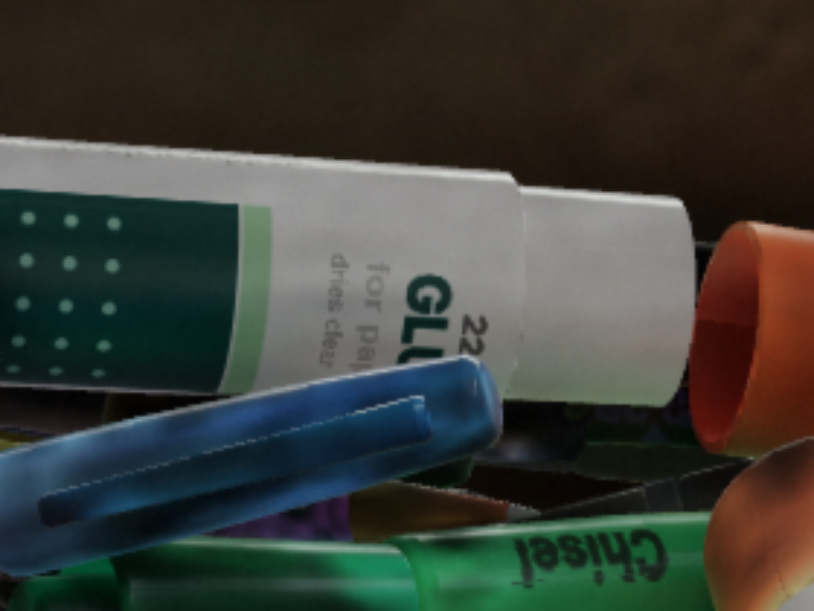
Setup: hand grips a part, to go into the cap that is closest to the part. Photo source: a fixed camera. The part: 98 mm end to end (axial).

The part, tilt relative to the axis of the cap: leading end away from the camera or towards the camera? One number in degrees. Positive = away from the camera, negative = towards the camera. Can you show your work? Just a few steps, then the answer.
If it were straight, the part would be seen about 74° from end-on
It's seen about 74° from end-on
Its tail end leans 74 - 74 = 0°
So: 0
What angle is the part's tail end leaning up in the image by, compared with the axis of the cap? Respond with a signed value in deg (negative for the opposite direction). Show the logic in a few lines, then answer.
Leading end at [665, 301]
50 mm back along its center line: [220, 274]
If it were straight, that would be at [224, 239]
The difference has a component of 35.0 px down in the image
At about 9.28 px/mm, that's 35.0 / 9.28 = 3.8 mm
Its tail end leans asin(3.8 / 50) = 4° that way, so its leading end points up in the image
So: -4
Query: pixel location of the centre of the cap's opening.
[724, 336]
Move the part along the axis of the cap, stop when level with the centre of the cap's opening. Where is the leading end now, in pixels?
[729, 310]
